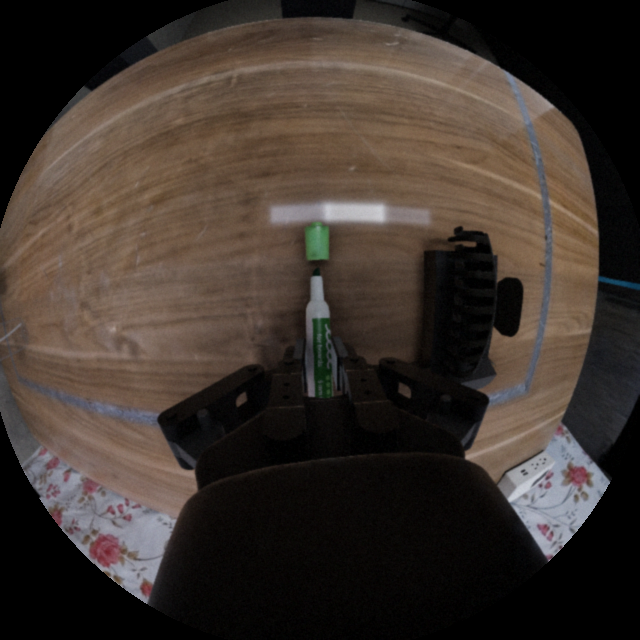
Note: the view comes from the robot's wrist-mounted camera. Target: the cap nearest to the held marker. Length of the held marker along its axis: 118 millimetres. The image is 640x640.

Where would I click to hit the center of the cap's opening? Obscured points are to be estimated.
(317, 259)
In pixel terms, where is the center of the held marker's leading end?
(317, 267)
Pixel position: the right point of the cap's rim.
(324, 259)
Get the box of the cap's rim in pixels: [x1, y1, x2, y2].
[311, 259, 324, 259]
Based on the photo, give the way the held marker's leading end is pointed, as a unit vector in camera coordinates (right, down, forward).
[-0.04, -1.00, 0.00]
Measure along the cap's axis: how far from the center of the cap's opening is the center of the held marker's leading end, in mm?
5.6 mm
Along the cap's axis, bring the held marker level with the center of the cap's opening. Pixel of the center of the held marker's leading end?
(316, 259)
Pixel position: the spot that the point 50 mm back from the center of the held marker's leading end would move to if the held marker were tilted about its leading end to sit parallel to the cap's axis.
(319, 336)
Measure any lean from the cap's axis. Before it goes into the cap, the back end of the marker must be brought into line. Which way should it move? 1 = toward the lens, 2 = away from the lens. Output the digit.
2
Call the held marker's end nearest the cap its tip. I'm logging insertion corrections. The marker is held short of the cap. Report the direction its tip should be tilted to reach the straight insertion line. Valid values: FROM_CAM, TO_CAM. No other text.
TO_CAM
